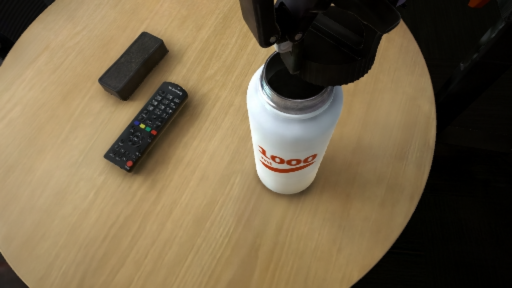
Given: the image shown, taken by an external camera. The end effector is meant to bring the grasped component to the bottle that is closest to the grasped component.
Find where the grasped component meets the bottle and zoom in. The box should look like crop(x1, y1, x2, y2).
crop(210, 0, 420, 210)
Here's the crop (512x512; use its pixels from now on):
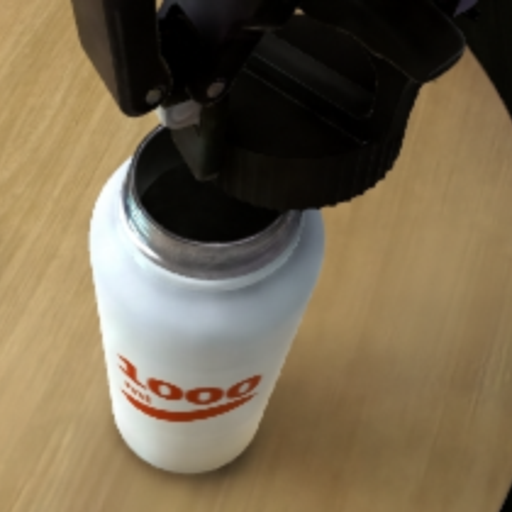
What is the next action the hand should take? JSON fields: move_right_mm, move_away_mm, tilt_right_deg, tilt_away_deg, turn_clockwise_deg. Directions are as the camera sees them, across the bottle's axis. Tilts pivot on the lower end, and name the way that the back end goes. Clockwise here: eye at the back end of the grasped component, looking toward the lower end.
{"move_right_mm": -23.7, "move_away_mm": -13.4, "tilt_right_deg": 6, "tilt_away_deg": -7, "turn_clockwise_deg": 0}
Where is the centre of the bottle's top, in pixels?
(213, 175)
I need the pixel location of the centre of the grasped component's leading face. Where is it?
(292, 133)
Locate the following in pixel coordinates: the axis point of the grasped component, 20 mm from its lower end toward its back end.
(298, 84)
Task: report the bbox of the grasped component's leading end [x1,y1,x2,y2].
[189, 65, 402, 212]
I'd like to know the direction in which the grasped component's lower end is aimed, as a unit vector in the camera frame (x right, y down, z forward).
[0.12, 0.53, 0.84]
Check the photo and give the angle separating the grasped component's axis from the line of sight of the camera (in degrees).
47.6
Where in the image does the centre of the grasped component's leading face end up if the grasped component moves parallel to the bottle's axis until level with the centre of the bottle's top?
(287, 153)
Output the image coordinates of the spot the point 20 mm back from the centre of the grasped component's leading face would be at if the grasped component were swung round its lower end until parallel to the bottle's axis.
(303, 90)
